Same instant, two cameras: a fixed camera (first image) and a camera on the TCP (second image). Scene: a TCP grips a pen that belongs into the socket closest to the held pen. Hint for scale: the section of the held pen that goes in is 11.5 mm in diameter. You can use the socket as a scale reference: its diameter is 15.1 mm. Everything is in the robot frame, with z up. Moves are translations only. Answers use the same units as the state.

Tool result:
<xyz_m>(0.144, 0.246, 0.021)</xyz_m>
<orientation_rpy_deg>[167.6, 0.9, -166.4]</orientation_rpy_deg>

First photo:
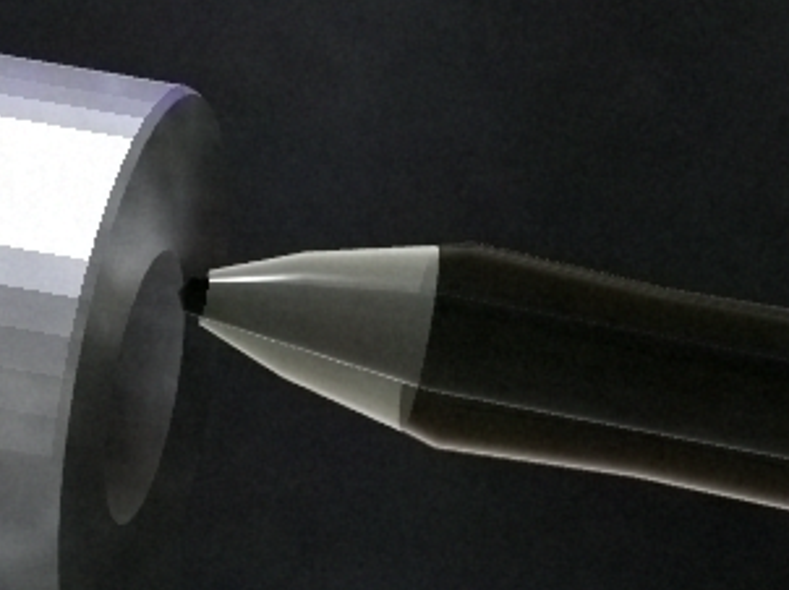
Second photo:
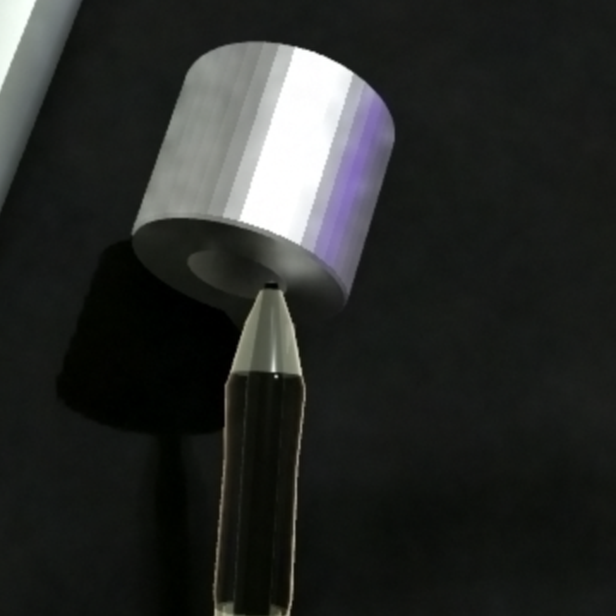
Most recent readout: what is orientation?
[167.6, 0.9, -166.4]
